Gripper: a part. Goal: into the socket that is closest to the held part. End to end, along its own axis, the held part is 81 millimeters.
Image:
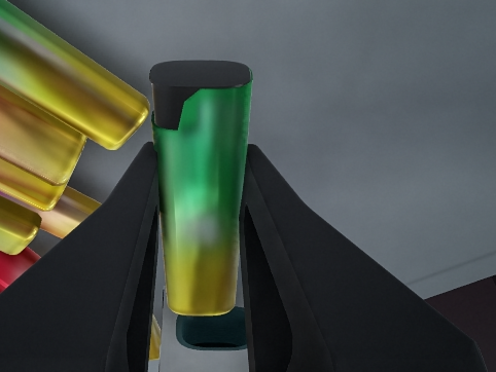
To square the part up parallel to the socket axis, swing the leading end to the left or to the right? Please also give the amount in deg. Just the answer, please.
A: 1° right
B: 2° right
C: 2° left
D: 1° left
C

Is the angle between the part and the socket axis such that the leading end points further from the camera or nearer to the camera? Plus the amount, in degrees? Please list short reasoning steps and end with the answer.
If it were straight, the part would be seen about 22° from end-on
It's seen about 35° from end-on
Its tail end leans 35 - 22 = 13° further from the camera, so its leading end points nearer to the camera
Answer: 13° nearer

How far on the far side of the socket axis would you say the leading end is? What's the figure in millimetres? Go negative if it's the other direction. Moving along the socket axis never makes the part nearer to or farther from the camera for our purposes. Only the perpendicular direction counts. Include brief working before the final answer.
Leading end at [201, 304], socket at [217, 327]
Gap along the axis ≈ 14.7 mm
Pushed straight in, it lands at [200, 320]
Its miss has a component of 5.7 px further from the camera
Scale that way ≈ 2.82 px/mm
Offset = 5.7 / 2.82 = 2.0 mm
Answer: 2.0
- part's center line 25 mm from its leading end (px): [201, 252]
